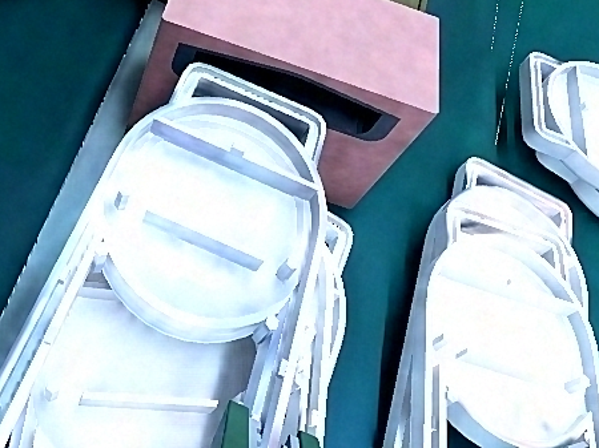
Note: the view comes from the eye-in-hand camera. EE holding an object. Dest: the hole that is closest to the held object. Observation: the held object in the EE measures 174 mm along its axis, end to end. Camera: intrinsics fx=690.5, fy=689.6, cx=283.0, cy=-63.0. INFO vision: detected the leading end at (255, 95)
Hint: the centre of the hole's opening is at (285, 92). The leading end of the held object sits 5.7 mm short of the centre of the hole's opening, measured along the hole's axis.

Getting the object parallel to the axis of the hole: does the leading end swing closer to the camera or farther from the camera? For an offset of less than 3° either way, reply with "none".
none
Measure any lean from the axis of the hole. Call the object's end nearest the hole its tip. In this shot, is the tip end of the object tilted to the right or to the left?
It's tilted to the right.
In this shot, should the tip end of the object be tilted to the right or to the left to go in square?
It should be tilted to the left.
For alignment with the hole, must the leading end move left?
No
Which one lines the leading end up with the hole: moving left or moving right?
Right
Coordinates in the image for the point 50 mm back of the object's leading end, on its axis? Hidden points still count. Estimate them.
(202, 240)
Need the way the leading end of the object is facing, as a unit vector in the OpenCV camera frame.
[0.26, -0.61, 0.75]
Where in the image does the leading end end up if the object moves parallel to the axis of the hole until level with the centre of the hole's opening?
(259, 81)
